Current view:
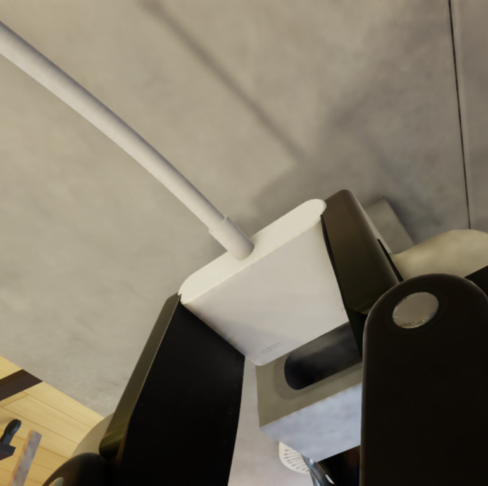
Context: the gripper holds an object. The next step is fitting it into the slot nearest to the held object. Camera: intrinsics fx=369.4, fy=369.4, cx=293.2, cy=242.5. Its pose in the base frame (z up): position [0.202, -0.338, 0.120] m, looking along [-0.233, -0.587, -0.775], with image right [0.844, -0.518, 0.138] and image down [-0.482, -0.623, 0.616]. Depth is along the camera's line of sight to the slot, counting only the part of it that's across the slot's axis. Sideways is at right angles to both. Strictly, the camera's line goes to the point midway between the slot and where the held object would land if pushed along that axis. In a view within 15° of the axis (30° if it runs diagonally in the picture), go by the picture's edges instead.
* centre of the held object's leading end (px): (316, 324)
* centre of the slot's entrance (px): (342, 347)
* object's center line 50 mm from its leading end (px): (159, 169)
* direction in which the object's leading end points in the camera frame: [0.56, 0.63, 0.53]
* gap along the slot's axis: 25.5 mm
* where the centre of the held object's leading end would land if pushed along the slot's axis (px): (360, 369)
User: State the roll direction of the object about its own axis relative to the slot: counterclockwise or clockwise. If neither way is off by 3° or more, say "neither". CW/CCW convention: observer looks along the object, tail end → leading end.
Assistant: neither
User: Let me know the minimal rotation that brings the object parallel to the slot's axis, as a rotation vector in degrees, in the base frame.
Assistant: [3, 0, -2]
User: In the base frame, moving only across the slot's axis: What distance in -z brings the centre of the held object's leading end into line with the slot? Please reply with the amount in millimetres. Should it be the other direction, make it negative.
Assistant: 8.9
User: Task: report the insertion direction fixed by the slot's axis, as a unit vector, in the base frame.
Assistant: [0.00, -1.00, 0.00]
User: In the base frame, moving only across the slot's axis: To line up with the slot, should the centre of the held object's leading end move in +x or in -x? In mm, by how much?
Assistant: -x, 3.1 mm
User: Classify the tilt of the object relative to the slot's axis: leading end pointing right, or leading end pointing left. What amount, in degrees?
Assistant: right, 0.8°
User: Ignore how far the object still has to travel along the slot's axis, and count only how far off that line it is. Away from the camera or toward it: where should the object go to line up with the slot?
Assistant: Away from it
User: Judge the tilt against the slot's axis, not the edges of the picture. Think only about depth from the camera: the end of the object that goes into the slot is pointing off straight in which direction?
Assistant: Toward the camera
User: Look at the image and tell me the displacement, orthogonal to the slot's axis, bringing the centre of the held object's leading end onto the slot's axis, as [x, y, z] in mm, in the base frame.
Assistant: [-3.1, 0.0, -8.9]
